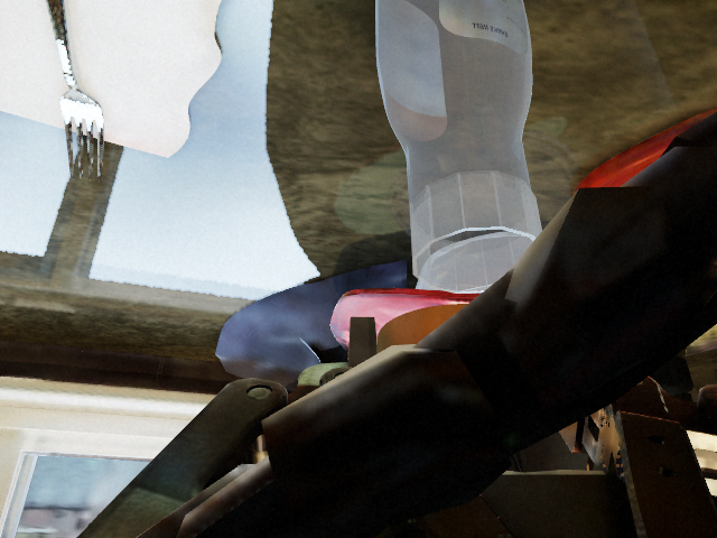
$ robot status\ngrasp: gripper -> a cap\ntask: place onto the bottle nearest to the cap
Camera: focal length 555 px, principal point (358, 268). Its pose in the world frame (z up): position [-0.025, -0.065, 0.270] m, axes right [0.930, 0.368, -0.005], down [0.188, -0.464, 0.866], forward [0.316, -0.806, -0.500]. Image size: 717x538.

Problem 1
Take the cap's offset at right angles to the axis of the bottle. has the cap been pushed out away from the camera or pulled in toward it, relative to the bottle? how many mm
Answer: pushed out away from the camera, 4.3 mm
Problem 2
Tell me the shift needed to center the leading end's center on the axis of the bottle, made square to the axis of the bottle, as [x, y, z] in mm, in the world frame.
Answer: [5.8, 8.9, 0.0]
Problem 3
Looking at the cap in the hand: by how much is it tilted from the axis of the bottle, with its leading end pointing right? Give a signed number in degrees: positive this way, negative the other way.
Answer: 0
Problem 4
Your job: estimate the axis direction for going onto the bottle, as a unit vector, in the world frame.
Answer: [0.00, 0.00, -1.00]
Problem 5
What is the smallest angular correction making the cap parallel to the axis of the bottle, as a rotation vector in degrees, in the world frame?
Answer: [0, 0, 0]
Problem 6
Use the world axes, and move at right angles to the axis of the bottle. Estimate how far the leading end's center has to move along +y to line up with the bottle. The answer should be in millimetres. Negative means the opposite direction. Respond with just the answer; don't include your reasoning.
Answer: 8.9
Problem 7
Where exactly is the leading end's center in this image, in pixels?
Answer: (452, 336)
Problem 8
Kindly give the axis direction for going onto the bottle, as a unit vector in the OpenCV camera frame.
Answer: [0.00, -0.87, 0.50]
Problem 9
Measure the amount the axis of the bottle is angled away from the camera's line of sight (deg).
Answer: 60°
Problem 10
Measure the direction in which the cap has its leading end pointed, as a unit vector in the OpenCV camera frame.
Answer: [0.01, -0.87, 0.50]
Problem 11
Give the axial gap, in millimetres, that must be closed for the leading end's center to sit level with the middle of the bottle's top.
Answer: 22.1 mm
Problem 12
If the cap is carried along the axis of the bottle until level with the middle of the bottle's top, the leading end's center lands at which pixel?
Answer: (447, 272)
